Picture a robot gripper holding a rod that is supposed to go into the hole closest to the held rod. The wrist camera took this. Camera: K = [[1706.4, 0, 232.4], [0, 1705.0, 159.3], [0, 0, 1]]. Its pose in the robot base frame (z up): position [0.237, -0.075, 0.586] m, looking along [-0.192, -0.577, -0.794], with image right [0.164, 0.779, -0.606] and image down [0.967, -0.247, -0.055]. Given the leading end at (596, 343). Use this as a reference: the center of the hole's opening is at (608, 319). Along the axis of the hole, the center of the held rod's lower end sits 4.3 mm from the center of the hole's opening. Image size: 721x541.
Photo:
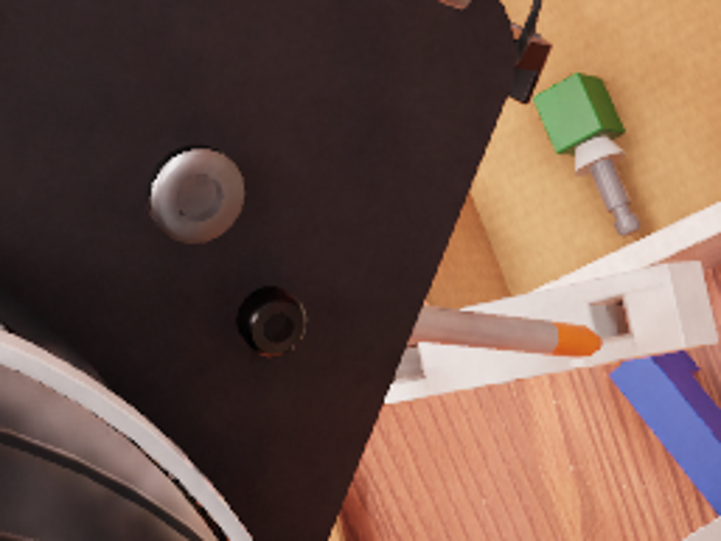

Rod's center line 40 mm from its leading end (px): (440, 325)
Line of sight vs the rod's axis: 34 degrees
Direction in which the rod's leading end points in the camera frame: [0.71, 0.14, 0.69]
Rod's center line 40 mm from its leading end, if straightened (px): (474, 351)
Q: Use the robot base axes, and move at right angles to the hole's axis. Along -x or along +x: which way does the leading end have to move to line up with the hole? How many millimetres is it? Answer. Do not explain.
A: -x, 3.6 mm
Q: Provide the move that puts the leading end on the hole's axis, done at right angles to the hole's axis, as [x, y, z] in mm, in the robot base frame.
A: [-3.6, 0.9, 0.0]
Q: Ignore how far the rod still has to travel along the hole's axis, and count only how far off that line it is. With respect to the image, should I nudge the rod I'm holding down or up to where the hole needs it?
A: up
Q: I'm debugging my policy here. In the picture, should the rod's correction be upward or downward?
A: Upward
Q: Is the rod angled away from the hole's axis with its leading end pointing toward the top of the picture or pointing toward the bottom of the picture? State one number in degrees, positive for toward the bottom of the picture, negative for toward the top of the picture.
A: 6
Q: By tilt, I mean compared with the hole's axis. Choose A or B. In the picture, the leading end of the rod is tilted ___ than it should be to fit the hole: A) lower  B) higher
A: A
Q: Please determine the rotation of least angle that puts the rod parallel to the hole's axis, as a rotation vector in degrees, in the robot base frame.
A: [-7, 7, 0]
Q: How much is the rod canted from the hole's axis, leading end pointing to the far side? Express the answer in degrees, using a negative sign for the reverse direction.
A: -8
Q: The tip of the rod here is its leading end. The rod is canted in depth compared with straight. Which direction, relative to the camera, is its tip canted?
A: Toward the camera
